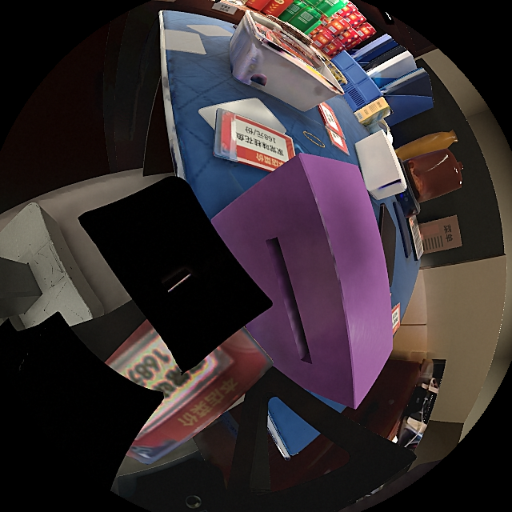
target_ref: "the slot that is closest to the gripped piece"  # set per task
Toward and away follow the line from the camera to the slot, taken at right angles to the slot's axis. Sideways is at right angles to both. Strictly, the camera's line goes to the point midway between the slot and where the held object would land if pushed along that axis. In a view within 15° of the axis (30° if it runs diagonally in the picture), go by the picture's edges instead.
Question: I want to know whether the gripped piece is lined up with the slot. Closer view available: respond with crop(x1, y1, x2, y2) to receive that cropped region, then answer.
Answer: crop(50, 150, 330, 430)
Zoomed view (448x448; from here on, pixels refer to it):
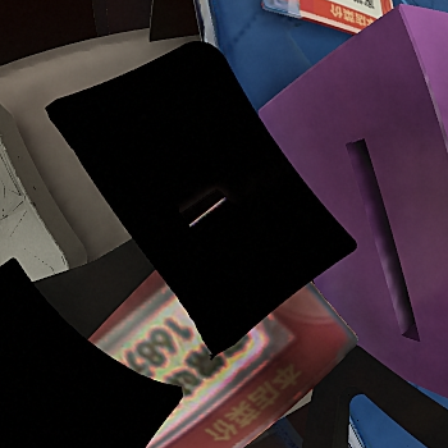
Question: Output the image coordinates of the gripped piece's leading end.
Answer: (306, 276)
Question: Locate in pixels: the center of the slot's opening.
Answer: (387, 251)
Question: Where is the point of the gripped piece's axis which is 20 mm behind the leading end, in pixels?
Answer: (251, 326)
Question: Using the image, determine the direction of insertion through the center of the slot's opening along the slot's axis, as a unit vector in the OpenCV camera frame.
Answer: [0.78, -0.28, 0.56]
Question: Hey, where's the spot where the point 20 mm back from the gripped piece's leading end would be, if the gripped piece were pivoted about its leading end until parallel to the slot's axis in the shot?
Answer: (239, 309)
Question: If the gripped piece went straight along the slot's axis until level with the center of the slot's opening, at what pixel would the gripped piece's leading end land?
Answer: (364, 244)
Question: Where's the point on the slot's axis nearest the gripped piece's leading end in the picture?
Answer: (327, 288)
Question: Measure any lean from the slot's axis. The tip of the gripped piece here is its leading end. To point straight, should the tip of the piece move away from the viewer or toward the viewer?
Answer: away
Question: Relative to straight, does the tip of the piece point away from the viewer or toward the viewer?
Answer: toward
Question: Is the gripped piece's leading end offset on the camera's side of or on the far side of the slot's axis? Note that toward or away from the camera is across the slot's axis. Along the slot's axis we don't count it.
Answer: far side
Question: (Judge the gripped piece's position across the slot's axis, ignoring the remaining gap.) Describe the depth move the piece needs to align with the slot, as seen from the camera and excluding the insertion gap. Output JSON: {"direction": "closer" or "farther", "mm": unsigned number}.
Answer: {"direction": "closer", "mm": 8.0}
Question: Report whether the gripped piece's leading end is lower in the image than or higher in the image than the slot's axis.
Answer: higher
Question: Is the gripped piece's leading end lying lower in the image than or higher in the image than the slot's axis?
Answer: higher
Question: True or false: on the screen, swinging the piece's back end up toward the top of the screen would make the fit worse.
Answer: False
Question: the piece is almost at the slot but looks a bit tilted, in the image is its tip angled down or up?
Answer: its tip is angled up.
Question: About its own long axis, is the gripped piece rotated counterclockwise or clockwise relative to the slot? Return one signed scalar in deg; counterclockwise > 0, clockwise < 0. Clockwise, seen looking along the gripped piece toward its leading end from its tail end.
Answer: -2
